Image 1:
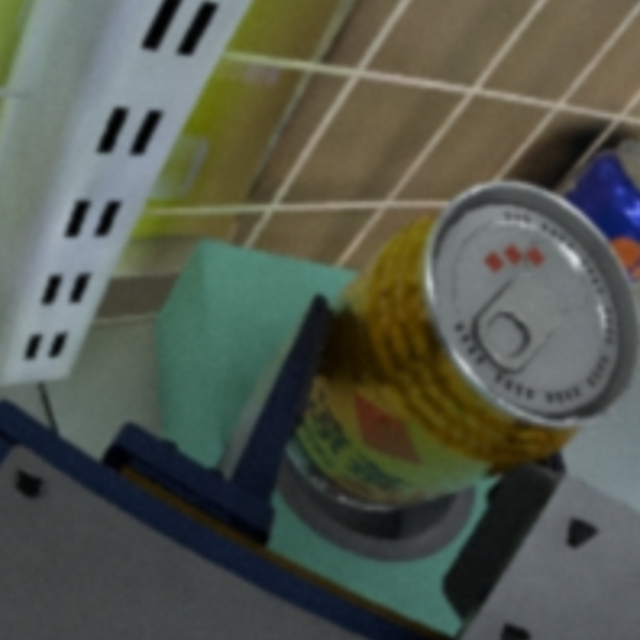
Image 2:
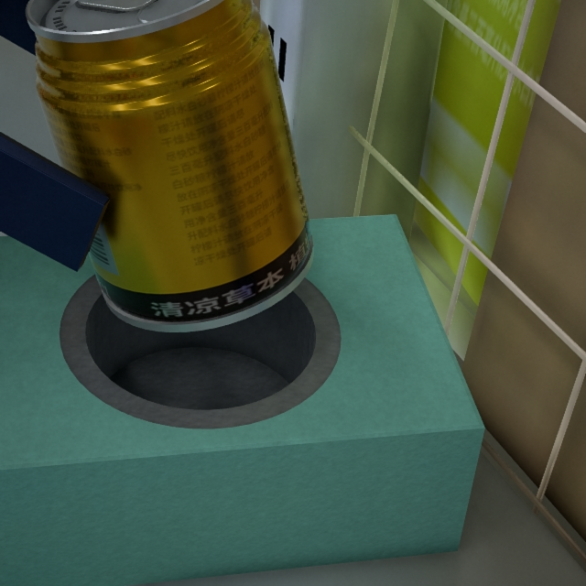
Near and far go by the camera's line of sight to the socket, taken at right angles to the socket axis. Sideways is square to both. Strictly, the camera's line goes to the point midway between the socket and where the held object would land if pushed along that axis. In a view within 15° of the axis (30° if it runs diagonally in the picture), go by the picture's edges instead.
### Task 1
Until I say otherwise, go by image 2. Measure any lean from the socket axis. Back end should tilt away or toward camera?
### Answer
toward

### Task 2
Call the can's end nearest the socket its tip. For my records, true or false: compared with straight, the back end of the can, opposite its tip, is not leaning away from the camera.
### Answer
False

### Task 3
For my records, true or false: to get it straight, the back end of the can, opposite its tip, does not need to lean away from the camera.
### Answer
True

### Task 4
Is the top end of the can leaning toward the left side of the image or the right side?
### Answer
Left side

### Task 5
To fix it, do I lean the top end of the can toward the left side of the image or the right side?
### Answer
Right side

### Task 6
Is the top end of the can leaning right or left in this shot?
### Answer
Left.

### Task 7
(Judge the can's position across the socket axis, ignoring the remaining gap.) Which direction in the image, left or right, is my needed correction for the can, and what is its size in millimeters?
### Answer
Left, 1 mm

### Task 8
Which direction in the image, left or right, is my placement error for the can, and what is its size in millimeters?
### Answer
Right, 1 mm

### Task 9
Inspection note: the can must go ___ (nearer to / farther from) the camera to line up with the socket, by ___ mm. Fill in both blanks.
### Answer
Nearer to, 9 mm

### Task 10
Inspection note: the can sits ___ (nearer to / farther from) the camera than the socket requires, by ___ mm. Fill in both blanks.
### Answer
Farther from, 9 mm

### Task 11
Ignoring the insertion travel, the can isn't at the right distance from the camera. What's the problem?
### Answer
It's too far from the camera.
